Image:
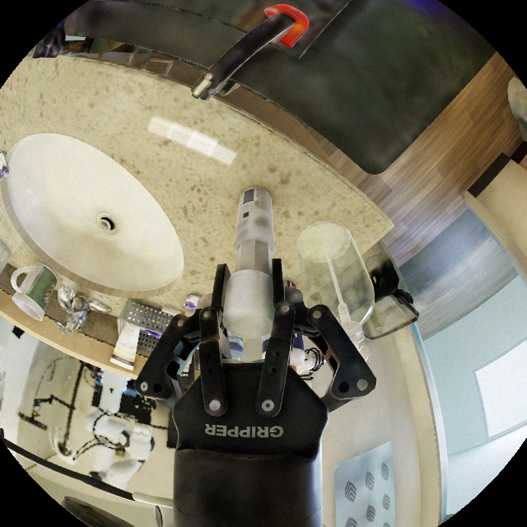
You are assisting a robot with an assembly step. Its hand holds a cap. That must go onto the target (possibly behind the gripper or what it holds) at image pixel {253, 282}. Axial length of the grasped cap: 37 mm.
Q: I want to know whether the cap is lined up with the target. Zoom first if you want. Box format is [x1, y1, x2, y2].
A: [200, 250, 310, 360]
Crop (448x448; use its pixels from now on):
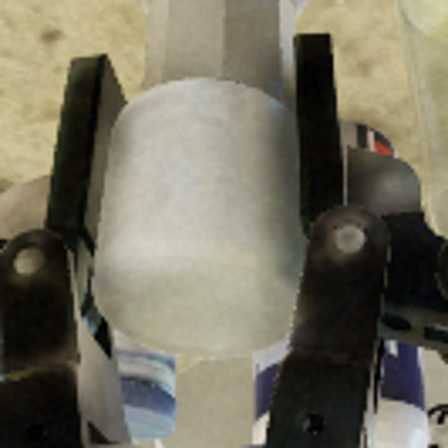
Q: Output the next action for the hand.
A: Swing the cap's back end 7° to the far side, pivoting on its leading end. Move the cap 2.1 mm right. Then guide it straight on.
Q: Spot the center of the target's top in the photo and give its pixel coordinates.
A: [220, 130]
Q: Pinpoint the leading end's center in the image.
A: [208, 142]
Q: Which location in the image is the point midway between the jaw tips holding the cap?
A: [207, 75]
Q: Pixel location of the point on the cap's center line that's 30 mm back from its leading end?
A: [198, 277]
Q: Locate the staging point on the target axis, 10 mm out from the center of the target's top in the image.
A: [219, 175]
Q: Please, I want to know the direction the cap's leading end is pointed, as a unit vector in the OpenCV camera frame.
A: [0.01, -0.65, 0.76]
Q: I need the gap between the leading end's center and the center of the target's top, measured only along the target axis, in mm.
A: 2.8 mm
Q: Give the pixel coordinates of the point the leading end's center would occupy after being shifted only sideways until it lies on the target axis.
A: [220, 142]
